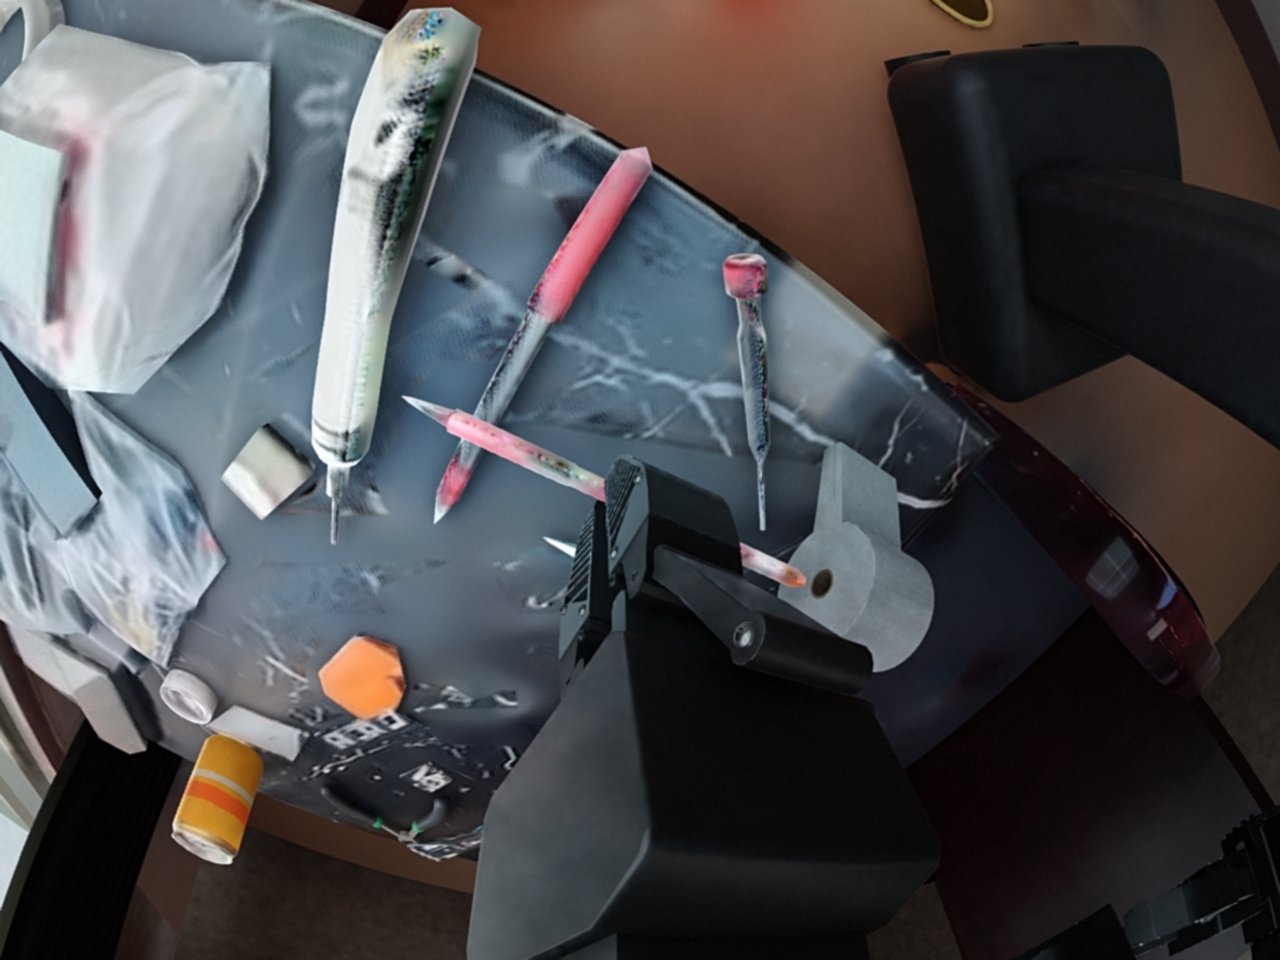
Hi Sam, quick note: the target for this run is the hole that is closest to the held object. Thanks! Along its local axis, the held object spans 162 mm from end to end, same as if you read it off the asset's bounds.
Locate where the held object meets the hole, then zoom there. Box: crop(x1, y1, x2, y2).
crop(740, 530, 850, 640)
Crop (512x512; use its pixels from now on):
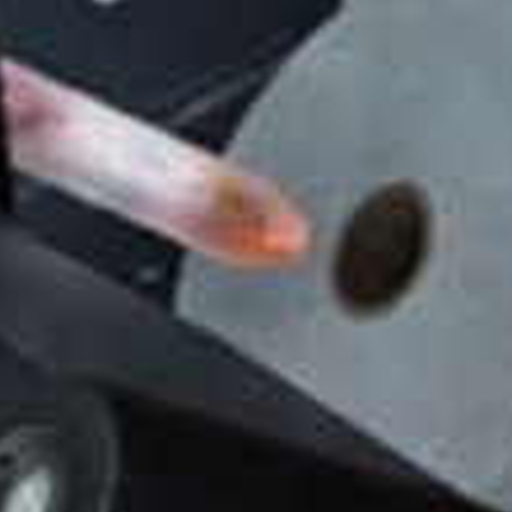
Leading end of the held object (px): (294, 242)
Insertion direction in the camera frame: [0.85, 0.41, 0.34]
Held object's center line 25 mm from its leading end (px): (44, 130)
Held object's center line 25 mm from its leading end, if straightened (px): (69, 140)
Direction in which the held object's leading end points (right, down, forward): [0.89, 0.42, 0.17]
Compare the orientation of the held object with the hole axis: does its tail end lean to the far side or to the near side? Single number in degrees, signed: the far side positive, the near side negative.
10
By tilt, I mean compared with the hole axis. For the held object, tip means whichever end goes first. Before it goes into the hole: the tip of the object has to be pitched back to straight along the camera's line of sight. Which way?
Away from the lens
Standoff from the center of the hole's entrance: 6.2 mm
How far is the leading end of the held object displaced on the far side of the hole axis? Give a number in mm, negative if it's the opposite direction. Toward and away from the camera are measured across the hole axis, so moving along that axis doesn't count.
3.4
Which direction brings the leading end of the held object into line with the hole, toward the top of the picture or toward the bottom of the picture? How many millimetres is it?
Up, 2.5 mm
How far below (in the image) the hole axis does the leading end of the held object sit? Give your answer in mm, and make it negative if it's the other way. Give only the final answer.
2.5
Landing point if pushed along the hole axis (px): (345, 265)
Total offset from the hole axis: 4.2 mm
